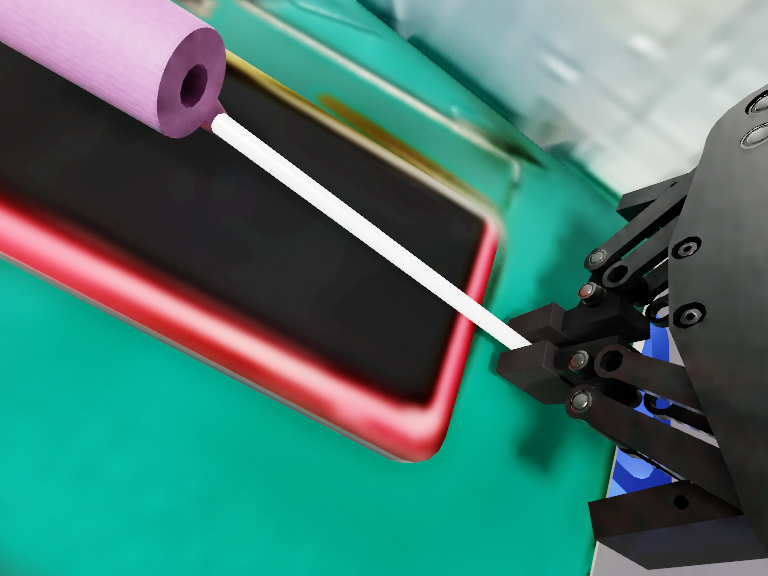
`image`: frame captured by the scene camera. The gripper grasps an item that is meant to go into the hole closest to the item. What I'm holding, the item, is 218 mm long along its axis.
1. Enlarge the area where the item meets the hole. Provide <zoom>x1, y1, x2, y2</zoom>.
<zoom>130, 30, 310, 210</zoom>
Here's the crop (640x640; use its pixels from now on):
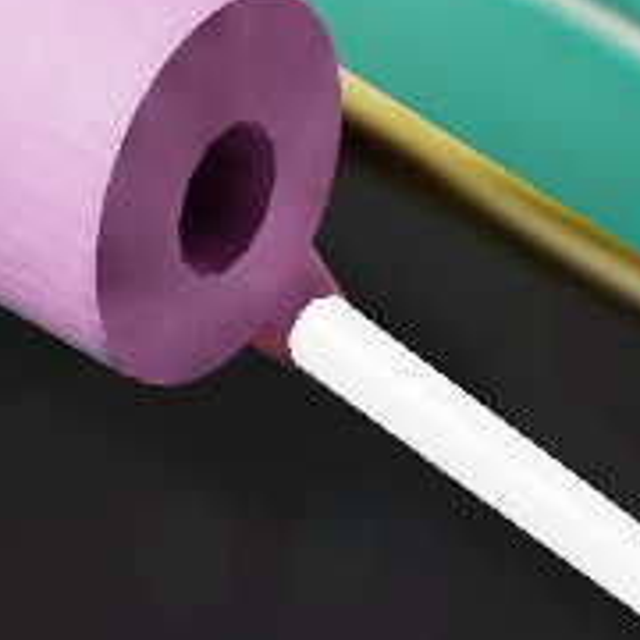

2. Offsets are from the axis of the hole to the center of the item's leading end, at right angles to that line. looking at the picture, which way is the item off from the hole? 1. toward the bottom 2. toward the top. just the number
1

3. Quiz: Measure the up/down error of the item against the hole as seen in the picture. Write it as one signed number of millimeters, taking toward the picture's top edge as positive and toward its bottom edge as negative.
-4 mm

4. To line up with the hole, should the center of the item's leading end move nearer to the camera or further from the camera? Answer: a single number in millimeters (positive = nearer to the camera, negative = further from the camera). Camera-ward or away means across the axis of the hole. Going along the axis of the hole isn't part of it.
7

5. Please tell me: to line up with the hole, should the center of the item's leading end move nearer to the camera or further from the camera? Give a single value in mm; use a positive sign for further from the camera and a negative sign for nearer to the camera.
-7

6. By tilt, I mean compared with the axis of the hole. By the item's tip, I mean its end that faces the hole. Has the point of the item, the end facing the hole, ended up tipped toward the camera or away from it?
Toward the camera

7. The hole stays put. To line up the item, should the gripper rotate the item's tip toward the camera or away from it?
Rotate the tip 6° away from the camera.

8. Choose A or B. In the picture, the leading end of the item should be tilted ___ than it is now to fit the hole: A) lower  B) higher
A

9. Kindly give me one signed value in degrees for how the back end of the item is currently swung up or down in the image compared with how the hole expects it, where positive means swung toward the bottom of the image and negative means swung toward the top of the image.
+7°
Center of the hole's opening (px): [229, 201]
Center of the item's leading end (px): [306, 322]
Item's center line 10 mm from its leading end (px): [450, 429]
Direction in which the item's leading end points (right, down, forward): [-0.79, -0.56, -0.26]
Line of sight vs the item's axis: 74°
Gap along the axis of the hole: 3 mm
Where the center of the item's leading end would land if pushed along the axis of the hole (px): [257, 294]
